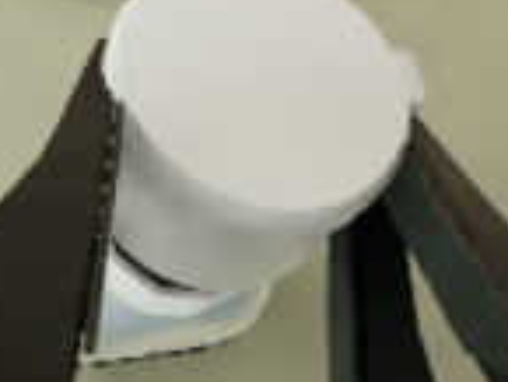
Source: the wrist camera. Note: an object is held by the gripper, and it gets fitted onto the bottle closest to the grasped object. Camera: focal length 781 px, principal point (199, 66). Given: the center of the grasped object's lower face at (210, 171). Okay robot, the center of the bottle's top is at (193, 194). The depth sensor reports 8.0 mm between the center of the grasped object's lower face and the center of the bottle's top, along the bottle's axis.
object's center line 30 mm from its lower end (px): (265, 74)
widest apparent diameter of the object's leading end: 250 px
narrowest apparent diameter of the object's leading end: 214 px
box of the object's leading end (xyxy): [86, 67, 327, 293]
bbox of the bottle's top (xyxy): [90, 99, 290, 300]
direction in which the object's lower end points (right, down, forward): [-0.25, 0.56, 0.79]
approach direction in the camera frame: [-0.18, 0.39, 0.90]
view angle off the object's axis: 31°
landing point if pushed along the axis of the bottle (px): (201, 183)
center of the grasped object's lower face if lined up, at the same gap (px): (201, 183)
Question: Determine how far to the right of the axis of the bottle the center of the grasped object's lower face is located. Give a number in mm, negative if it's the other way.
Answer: 1.6
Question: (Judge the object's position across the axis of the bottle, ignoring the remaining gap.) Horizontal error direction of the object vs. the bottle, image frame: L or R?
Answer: R
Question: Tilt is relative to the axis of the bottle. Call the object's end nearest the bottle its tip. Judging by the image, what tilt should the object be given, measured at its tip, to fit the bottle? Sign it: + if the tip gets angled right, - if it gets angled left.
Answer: 4°
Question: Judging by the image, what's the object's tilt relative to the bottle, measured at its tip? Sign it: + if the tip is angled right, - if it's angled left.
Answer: -4°
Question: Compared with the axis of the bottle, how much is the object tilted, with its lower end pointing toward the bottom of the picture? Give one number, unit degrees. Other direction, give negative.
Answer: 11
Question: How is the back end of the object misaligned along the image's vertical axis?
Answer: Tilted up
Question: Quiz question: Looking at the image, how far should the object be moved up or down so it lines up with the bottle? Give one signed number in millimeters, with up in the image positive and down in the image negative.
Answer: -2.3 mm
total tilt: 12°
